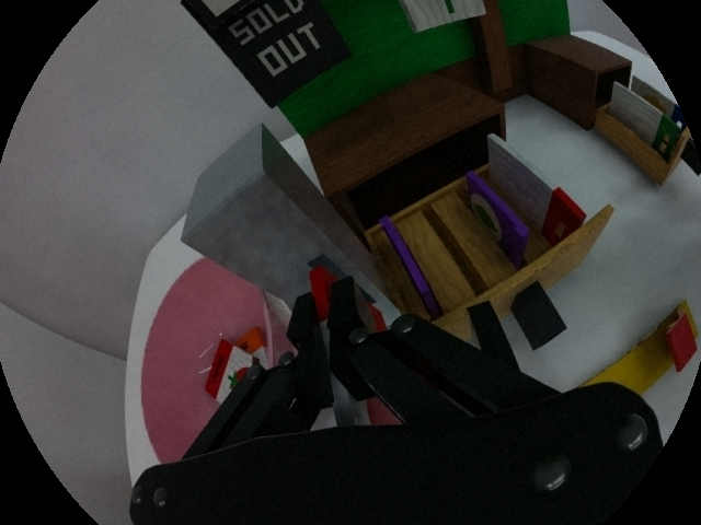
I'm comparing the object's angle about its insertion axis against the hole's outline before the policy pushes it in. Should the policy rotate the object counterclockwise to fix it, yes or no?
No.
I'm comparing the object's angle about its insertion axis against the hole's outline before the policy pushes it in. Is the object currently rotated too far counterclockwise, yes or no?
Yes.
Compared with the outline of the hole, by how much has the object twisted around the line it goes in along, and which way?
Anticlockwise, 3°.
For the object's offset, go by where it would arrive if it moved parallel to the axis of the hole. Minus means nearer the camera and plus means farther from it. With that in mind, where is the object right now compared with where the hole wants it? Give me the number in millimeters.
-2 mm
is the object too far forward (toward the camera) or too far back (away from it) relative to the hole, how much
too far forward, 2 mm
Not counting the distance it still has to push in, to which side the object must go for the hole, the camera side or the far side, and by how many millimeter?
To the far side, 2 mm.
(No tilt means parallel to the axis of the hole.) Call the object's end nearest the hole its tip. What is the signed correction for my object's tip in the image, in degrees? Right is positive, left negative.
-4°
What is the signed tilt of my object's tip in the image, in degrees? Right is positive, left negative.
4°
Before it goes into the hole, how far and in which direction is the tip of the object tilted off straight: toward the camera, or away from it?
2° away from the camera
